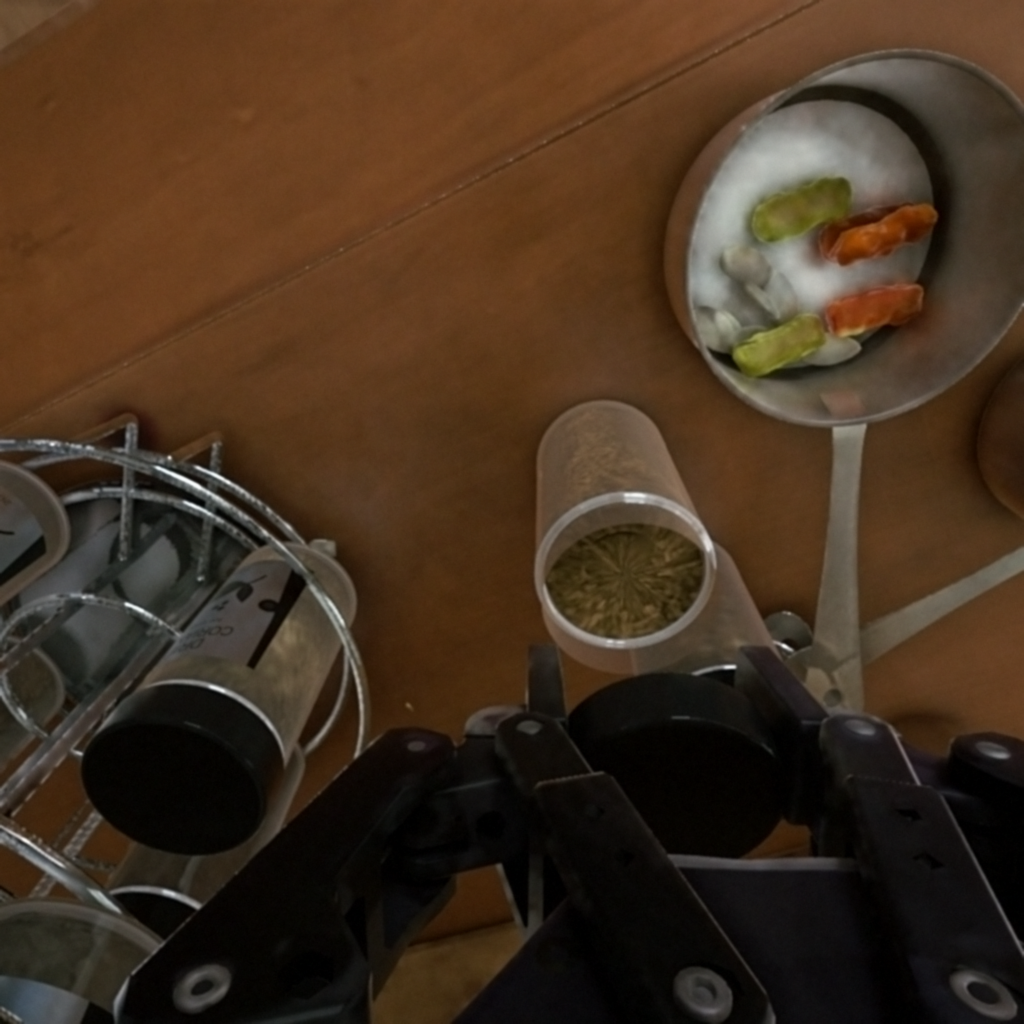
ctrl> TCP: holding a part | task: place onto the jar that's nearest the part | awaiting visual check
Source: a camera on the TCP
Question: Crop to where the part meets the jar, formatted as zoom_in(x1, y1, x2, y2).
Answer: zoom_in(370, 400, 960, 990)
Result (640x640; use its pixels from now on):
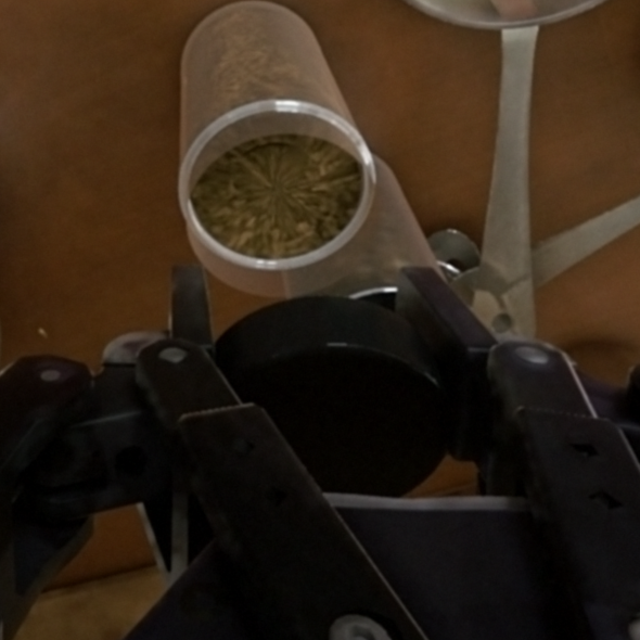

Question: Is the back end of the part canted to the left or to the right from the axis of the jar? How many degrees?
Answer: left, 0.9 deg

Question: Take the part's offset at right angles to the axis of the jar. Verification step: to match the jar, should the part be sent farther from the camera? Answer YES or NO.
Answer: NO

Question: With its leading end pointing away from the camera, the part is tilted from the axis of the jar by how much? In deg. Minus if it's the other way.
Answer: -2.4

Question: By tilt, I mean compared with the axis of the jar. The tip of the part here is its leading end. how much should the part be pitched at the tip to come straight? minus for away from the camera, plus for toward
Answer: -2.4°
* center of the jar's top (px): [276, 193]
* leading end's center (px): [316, 384]
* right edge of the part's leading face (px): [435, 367]
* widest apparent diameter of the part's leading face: 236 px
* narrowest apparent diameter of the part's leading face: 167 px
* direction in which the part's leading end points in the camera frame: [0.04, -0.47, 0.88]
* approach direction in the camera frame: [0.04, -0.43, 0.90]
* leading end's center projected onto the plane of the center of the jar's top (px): [293, 277]
